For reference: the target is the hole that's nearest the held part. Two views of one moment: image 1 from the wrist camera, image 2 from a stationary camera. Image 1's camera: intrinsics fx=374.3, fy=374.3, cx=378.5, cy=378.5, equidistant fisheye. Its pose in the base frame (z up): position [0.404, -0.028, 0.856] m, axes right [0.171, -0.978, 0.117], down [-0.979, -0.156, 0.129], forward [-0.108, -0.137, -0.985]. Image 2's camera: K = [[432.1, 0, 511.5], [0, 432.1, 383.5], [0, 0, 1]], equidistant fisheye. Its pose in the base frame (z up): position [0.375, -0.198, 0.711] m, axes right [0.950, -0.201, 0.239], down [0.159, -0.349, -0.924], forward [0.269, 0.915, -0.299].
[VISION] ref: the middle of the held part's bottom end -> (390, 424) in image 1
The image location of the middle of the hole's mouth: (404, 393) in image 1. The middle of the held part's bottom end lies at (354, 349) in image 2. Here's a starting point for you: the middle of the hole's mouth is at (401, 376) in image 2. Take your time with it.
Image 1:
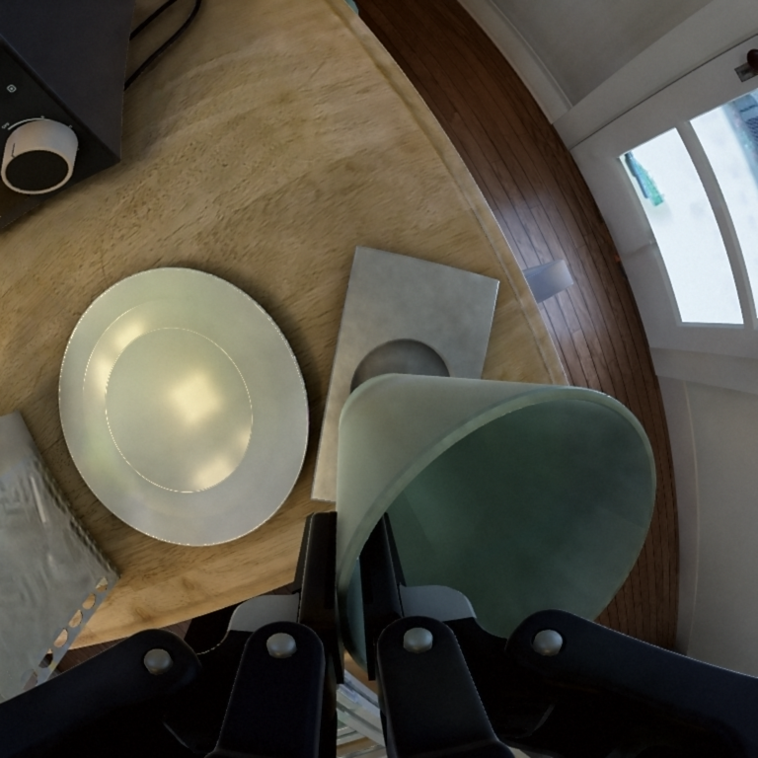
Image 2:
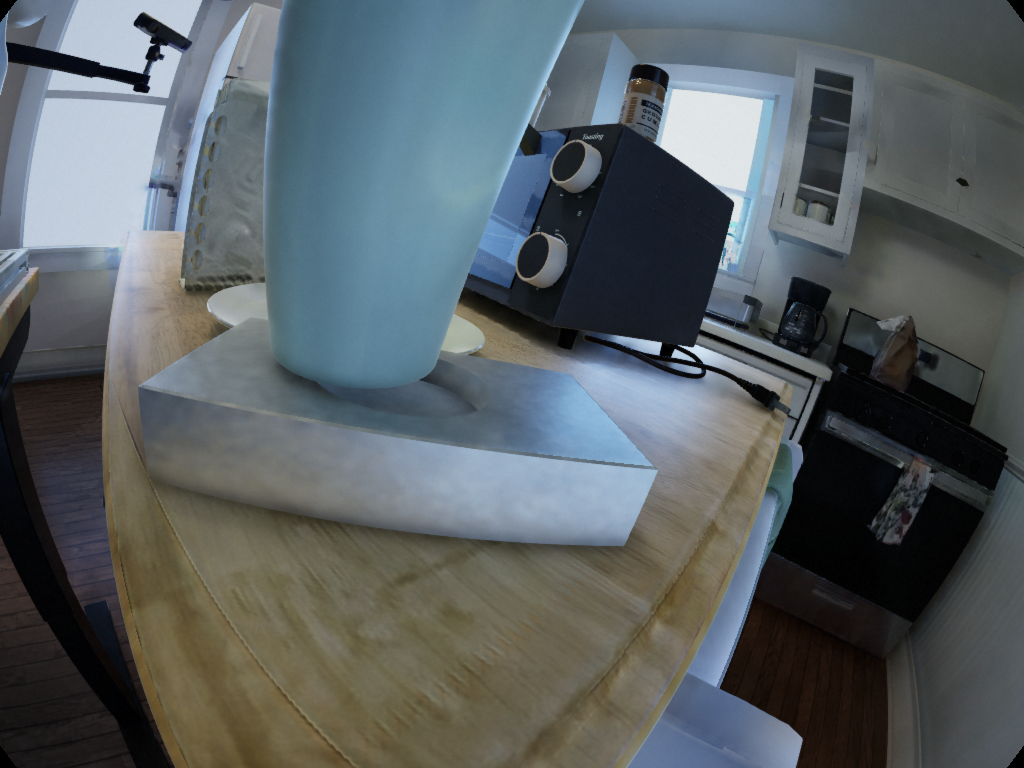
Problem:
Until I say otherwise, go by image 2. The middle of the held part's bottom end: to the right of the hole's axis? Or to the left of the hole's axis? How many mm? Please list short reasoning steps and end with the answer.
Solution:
Leading end at (354, 349), hole at (401, 376)
Gap along the axis ≈ 4.4 mm
Pushed straight in, it lands at (352, 362)
Its miss has a component of 50.9 px to the left
Scale that way ≈ 3.09 px/mm
Offset = 50.9 / 3.09 = 16.5 mm
Answer: 16.5 mm left

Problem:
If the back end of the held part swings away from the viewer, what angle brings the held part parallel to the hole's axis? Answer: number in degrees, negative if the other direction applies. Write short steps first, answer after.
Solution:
If it were straight, the held part would be seen about 73° from end-on
It's seen about 67° from end-on
Its back end leans 73 - 67 = 6° toward the viewer, so its leading end points away from the viewer
Answer: 6

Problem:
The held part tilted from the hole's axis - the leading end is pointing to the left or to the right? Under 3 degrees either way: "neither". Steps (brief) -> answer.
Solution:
Leading end at (354, 349)
50 mm back along its center line: (378, 191)
If it were straight, that would be at (383, 192)
The difference has a component of 3.6 px to the left
At about 3.32 px/mm, that's 3.6 / 3.32 = 1.1 mm
Its back end leans asin(1.1 / 50) = 1° that way, so its leading end points to the right
Answer: neither

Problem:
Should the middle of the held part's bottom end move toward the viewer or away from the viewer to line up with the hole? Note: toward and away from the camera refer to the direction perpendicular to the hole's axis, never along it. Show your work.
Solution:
Image 2: leading end at (354, 349), hole at (401, 376)
Image 1: leading end at (390, 424), hole at (404, 393)
Let g be the gap along the axis, d the offset away from image 2's camera, and s the offset to the right in image 2
s ≈ -16.5 mm
In image 2 it looks 5.8 mm out along the axis: 0.94 g + 0.33 d + 0.02 s = 5.8
In image 1 it looks 5.5 mm out along the axis: 0.25 g - 0.79 d - 0.56 s = 5.5
Solving: g = 4.4 mm, d = 6.1 mm
Answer: toward

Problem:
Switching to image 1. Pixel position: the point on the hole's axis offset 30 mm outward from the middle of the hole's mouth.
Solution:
(417, 404)

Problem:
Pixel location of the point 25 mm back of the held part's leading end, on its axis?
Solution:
(404, 439)

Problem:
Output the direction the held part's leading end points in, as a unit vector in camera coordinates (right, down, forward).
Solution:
[-0.22, -0.16, 0.96]

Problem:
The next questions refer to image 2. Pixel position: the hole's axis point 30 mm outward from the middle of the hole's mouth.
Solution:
(419, 282)

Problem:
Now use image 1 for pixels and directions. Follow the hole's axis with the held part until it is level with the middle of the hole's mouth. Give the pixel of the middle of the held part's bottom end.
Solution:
(389, 422)

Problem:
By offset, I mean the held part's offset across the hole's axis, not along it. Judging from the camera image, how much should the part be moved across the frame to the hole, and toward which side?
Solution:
8.1 mm toward the right

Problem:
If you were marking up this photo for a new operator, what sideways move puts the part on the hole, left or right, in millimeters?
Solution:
Right, 8.1 mm
